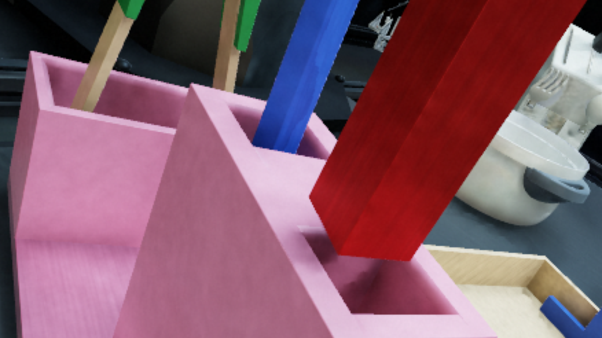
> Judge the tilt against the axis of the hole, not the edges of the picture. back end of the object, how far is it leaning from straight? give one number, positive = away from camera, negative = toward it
-4°
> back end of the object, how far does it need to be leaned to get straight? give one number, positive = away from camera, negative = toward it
+4°
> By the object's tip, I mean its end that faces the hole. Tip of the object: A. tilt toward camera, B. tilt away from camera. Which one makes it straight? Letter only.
A
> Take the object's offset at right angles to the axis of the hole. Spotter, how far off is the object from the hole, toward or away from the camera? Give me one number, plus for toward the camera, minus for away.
-1.3 mm
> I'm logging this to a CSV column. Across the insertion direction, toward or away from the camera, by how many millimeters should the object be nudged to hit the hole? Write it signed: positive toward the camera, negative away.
1.3
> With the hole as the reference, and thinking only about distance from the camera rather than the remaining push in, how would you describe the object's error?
Further from the camera than the target
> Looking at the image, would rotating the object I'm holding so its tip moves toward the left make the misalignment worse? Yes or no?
Yes
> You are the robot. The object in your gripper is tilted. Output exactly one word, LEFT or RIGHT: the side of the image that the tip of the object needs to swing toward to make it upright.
RIGHT
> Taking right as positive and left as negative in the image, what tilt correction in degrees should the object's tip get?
4°
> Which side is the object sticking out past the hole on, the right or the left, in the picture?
left
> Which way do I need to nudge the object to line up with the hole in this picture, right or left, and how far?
Right, 6.2 mm
